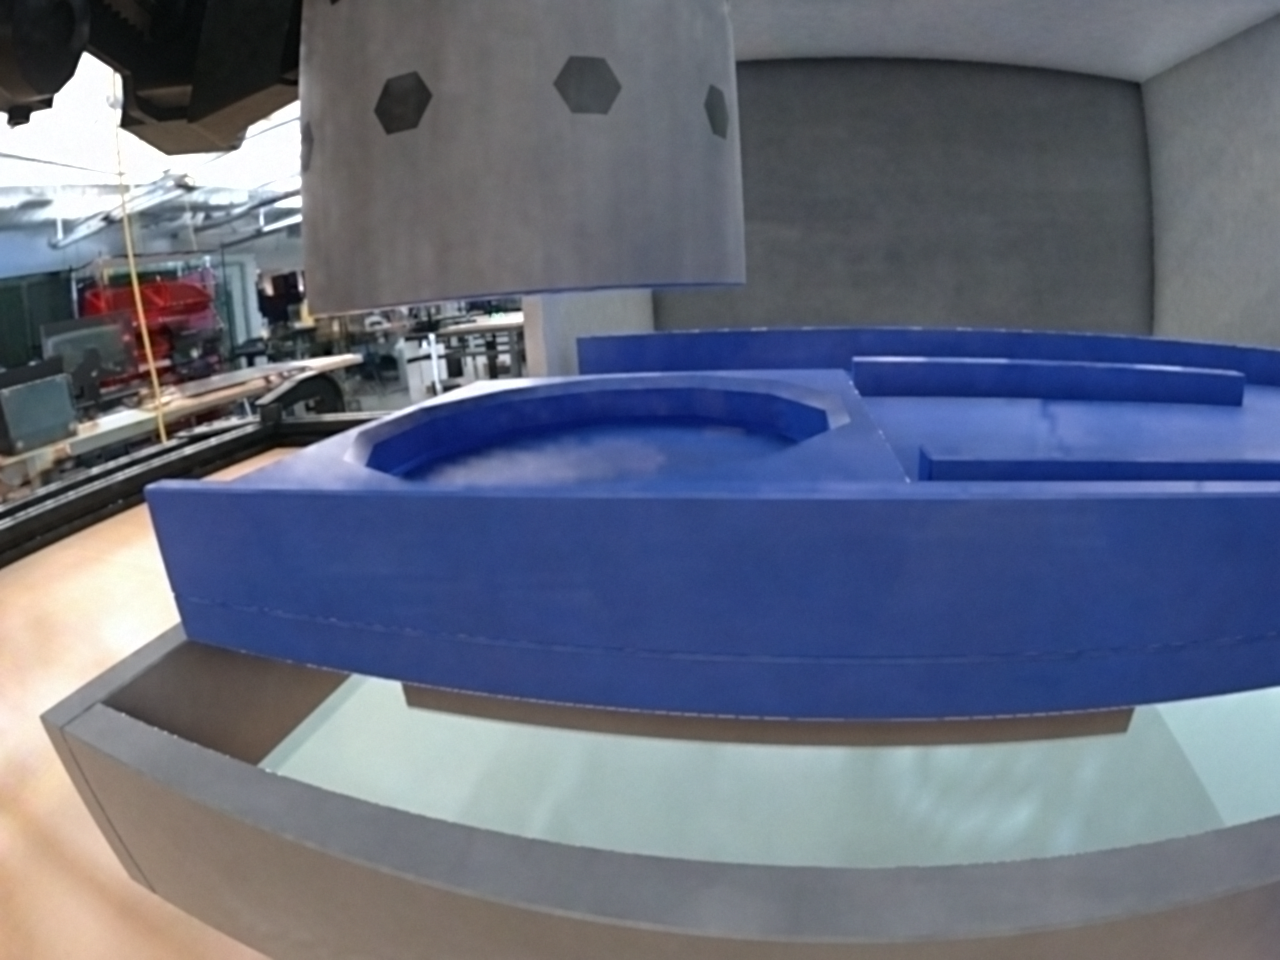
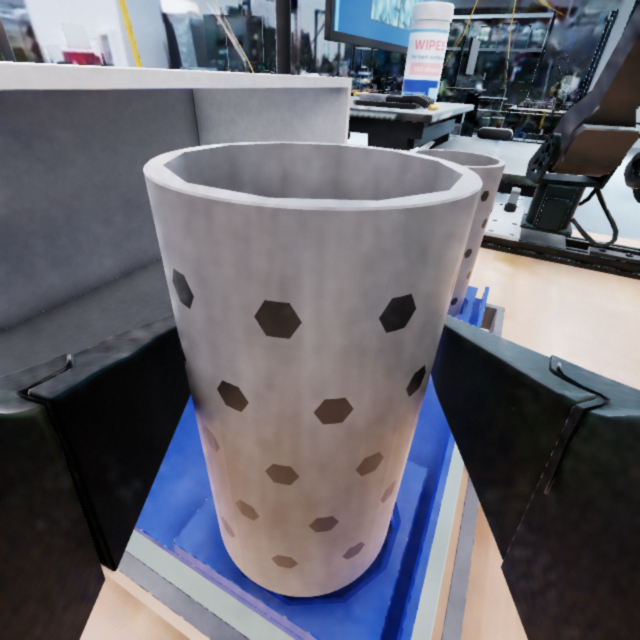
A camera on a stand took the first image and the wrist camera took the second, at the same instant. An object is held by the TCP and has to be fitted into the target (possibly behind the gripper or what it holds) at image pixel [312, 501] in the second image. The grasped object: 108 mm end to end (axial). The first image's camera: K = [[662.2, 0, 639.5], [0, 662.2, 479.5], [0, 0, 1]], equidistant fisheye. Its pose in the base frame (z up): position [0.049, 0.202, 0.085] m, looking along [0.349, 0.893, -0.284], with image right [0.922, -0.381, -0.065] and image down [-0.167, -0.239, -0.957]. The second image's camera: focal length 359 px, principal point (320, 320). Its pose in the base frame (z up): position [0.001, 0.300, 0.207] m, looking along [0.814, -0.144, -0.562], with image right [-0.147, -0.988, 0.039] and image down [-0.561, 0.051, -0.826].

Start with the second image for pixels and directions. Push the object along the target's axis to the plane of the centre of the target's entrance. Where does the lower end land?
(304, 521)
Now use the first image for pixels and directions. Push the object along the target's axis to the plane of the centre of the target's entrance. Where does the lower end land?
(537, 413)
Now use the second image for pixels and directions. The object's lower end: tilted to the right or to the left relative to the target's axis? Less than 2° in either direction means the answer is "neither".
neither
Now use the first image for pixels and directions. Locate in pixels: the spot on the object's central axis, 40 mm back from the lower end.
(515, 18)
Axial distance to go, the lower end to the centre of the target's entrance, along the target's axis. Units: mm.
16 mm
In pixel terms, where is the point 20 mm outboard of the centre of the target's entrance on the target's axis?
(584, 262)
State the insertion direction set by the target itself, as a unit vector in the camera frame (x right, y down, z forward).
[0.07, 0.96, 0.28]
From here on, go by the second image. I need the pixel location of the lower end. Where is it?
(305, 497)
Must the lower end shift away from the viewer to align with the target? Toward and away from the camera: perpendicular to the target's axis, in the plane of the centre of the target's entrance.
Yes
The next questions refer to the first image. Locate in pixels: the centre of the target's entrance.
(595, 410)
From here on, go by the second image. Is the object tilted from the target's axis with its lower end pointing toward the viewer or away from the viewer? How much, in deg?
Toward, 1°
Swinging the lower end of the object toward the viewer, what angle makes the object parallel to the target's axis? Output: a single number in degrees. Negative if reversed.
-1
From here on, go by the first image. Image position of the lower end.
(526, 295)
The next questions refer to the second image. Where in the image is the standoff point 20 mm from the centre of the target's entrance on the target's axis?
(314, 471)
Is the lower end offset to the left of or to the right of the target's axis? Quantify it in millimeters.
Left, 3 mm
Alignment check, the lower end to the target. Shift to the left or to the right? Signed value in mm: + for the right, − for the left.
3
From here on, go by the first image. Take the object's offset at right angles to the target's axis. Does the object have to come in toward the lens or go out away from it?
in
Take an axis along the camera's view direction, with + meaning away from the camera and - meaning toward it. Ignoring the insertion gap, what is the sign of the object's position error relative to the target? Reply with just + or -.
+
